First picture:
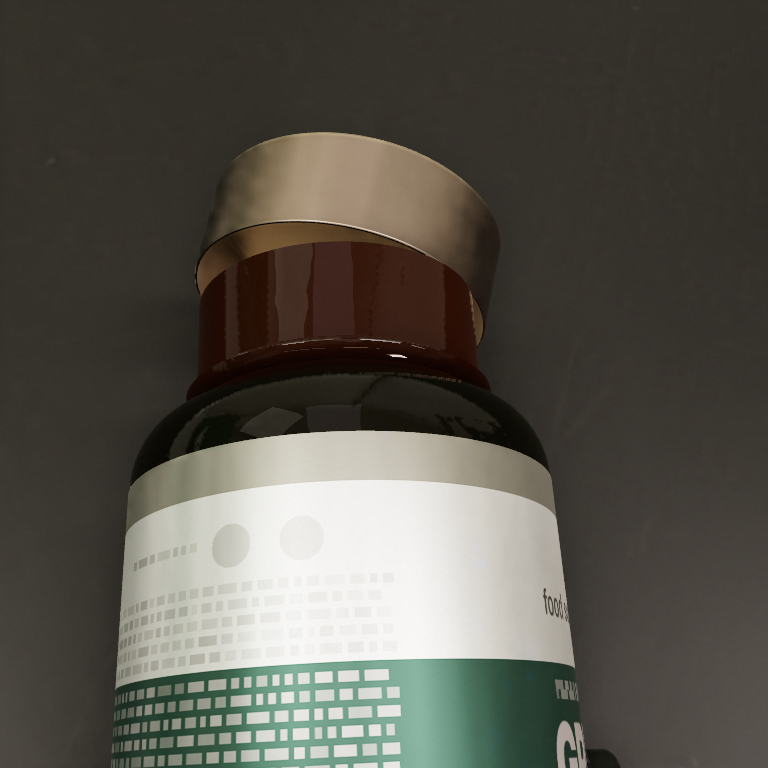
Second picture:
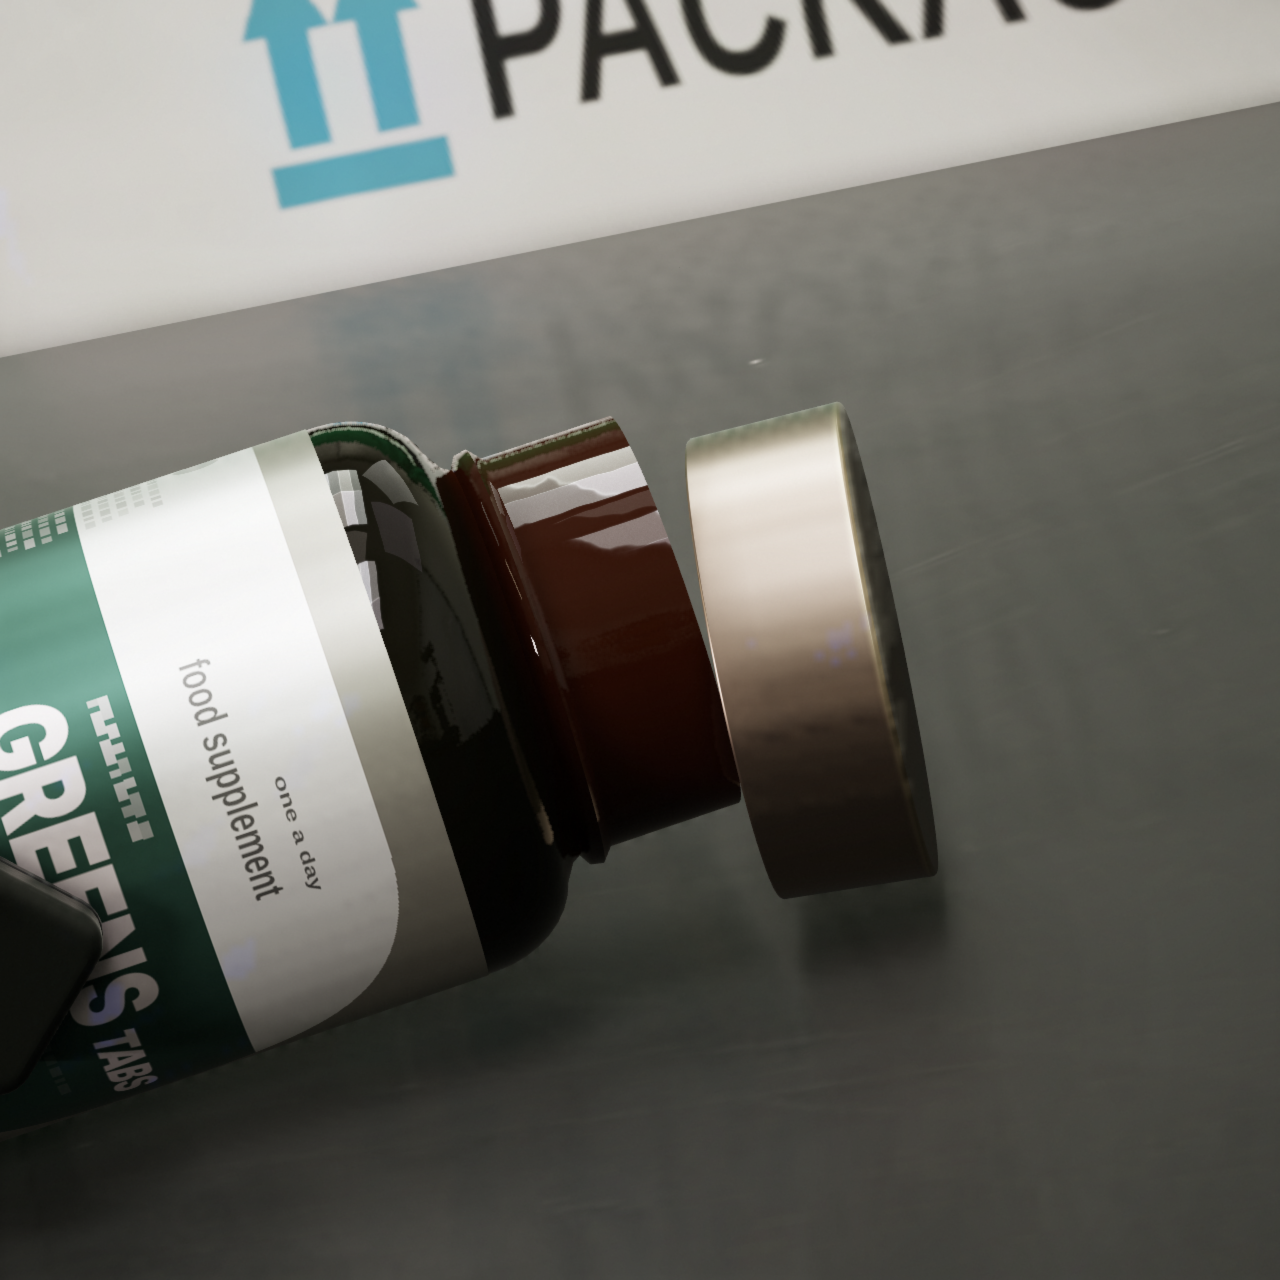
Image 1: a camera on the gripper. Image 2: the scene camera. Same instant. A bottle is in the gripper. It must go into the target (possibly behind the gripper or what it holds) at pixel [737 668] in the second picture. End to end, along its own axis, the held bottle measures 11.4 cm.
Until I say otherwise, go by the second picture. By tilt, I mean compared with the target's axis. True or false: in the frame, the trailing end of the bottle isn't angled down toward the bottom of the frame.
False

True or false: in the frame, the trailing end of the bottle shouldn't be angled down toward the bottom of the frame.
True

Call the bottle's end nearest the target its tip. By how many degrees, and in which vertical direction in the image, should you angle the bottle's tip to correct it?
7° down

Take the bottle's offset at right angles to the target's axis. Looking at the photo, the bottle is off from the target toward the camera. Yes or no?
Yes

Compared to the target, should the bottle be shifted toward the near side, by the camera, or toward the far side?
Toward the far side, 3 mm.

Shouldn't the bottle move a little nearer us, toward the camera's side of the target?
No

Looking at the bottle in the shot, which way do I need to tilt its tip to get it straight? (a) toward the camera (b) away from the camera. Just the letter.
a

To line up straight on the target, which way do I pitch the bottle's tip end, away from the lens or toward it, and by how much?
Toward the lens, 11°

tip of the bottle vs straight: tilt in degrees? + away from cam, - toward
+11°

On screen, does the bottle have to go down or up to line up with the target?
Down
